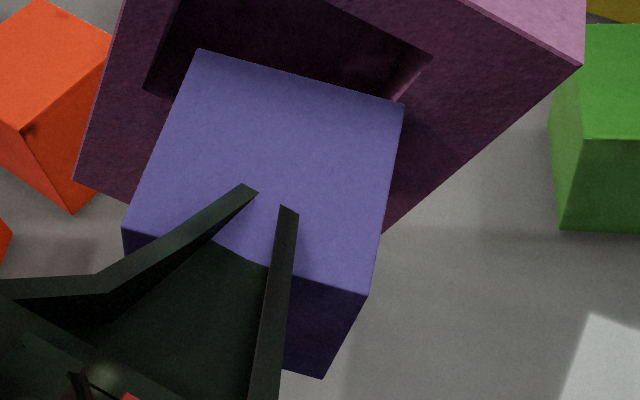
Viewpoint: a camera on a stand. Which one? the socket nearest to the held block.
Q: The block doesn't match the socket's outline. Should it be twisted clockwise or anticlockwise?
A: clockwise

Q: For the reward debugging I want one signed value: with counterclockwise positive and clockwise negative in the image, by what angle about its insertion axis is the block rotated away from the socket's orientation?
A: 14.3°

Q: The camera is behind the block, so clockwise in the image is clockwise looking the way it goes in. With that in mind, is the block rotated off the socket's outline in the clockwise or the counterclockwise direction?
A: It's rotated off in the counterclockwise direction.

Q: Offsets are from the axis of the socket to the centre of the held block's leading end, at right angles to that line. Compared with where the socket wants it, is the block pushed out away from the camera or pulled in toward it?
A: Pushed out

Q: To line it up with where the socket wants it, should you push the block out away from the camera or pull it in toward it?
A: Pull in

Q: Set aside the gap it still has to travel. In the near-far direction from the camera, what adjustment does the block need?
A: Move it nearer the camera.

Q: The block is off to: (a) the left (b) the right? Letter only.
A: b

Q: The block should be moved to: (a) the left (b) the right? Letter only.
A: a
